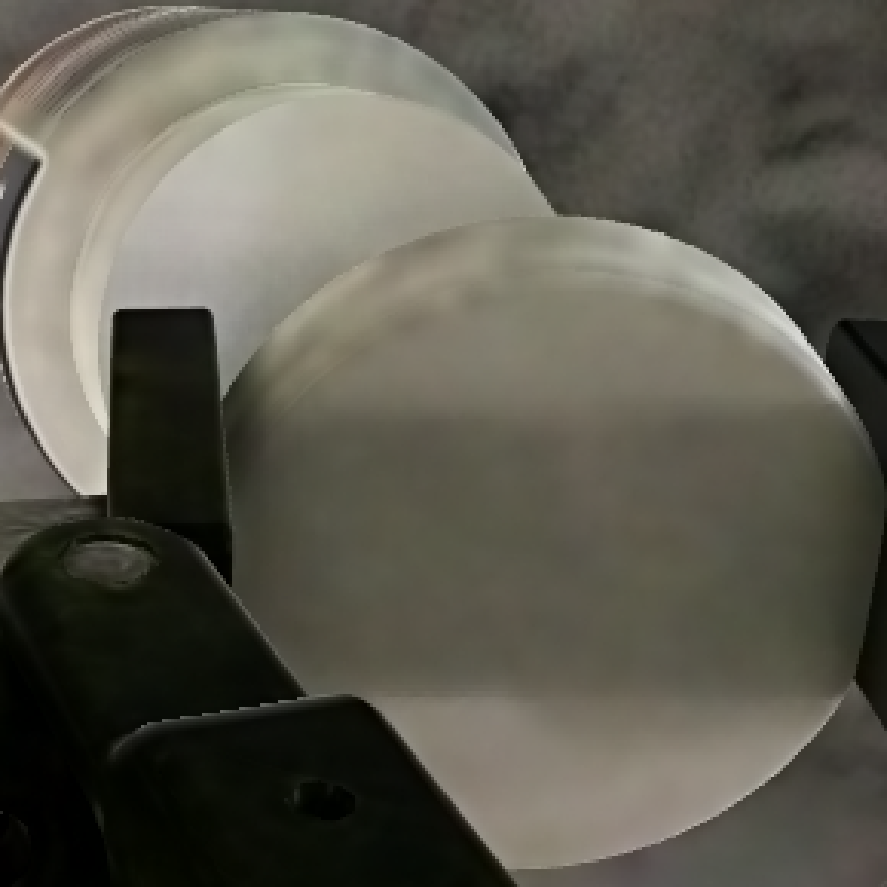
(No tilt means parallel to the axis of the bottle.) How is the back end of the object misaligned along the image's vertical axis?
Tilted down
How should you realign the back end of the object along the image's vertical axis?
Tilt it up
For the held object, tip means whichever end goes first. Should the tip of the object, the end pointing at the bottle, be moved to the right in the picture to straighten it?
No
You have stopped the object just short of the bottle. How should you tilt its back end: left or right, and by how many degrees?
Right, 6.5°
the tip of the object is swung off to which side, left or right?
right
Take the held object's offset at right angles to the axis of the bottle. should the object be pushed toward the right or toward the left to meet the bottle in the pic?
toward the left
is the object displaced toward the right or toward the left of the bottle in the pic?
toward the right
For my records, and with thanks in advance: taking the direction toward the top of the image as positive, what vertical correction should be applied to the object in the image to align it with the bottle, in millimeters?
+8.5 mm
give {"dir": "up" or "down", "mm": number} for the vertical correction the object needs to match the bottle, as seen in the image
{"dir": "up", "mm": 8.5}
